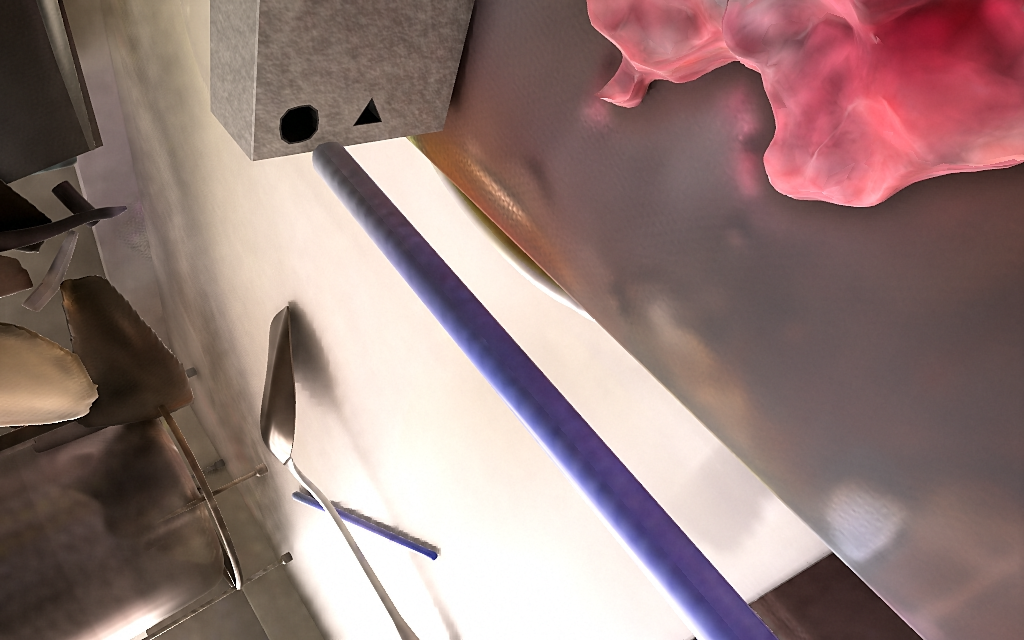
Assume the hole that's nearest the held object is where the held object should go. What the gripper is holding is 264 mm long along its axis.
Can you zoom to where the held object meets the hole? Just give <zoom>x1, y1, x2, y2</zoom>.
<zoom>250, 60, 450, 260</zoom>
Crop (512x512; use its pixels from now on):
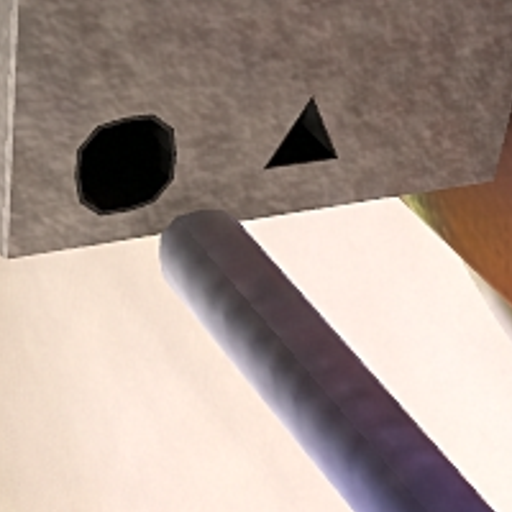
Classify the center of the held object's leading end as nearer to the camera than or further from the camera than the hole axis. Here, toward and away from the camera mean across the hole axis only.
Further
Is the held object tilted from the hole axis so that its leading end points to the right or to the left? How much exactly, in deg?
Right, 1 degree
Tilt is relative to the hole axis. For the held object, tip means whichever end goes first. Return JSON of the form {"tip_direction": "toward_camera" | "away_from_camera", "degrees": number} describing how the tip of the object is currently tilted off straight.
{"tip_direction": "away_from_camera", "degrees": 10}
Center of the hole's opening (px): (126, 165)
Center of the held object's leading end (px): (194, 242)
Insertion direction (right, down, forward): [-0.62, -0.66, 0.43]
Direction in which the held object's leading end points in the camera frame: [-0.55, -0.60, 0.59]
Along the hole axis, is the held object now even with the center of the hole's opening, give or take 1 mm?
No
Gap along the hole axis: 9.6 mm
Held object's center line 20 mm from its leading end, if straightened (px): (326, 387)
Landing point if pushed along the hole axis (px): (136, 177)
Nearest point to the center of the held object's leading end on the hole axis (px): (184, 230)
